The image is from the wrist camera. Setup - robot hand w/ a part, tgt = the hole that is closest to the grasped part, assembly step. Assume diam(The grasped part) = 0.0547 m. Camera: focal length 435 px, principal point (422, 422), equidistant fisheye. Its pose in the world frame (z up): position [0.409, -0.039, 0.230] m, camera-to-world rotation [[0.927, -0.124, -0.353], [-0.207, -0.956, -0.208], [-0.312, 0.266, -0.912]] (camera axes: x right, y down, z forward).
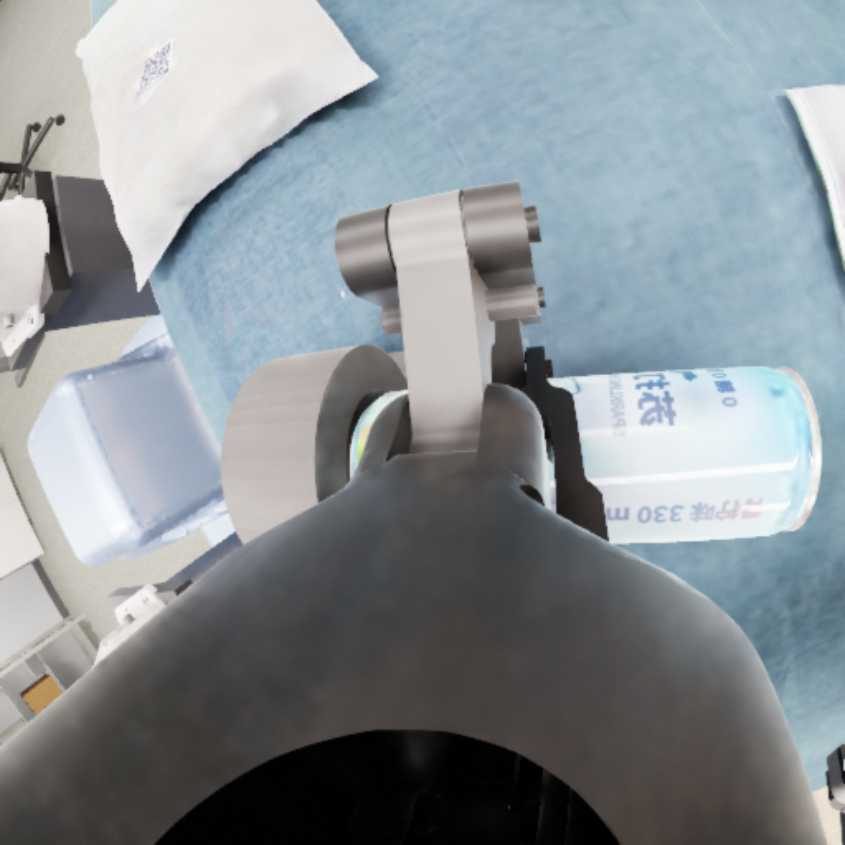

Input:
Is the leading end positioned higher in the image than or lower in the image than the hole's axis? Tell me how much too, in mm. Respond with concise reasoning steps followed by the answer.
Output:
Leading end at (383, 464), hole at (383, 464)
Gap along the axis ≈ 2.4 mm
Pushed straight in, it lands at (377, 464)
Its miss has a component of 0.2 px toward the bottom of the picture
Scale that way ≈ 2.55 px/mm
Offset = 0.2 / 2.55 = 0.1 mm
=> 0.1 mm lower
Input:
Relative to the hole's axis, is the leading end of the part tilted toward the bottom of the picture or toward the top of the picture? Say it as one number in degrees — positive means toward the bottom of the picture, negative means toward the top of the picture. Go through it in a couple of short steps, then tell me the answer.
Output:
Leading end at (383, 464)
50 mm back along its center line: (512, 462)
If it were straight, that would be at (514, 460)
The difference has a component of 1.8 px toward the bottom of the picture
At about 2.9 px/mm, that's 1.8 / 2.9 = 0.6 mm
Its rear end leans asin(0.6 / 50) = 1° that way, so its leading end points toward the top of the picture
=> -1
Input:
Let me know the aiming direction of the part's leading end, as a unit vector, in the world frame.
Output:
[-1.00, 0.06, -0.07]
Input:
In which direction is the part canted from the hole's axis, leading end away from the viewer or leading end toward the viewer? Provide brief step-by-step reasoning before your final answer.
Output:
If it were straight, the part would be seen about 65° from end-on
It's seen about 61° from end-on
Its rear end leans 65 - 61 = 4° toward the viewer, so its leading end points away from the viewer
=> Away
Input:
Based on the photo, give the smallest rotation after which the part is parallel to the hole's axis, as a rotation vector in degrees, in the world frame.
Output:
[0, 4, -1]
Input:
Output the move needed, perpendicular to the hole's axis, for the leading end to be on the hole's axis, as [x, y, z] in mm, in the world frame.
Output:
[-0.1, -1.7, -4.8]
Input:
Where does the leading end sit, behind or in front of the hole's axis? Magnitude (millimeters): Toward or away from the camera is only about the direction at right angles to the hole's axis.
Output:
5.1 mm in front
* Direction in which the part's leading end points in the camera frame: [-0.91, 0.05, 0.40]
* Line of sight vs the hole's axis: 65°
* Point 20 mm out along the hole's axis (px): (430, 462)
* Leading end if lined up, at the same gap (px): (388, 464)
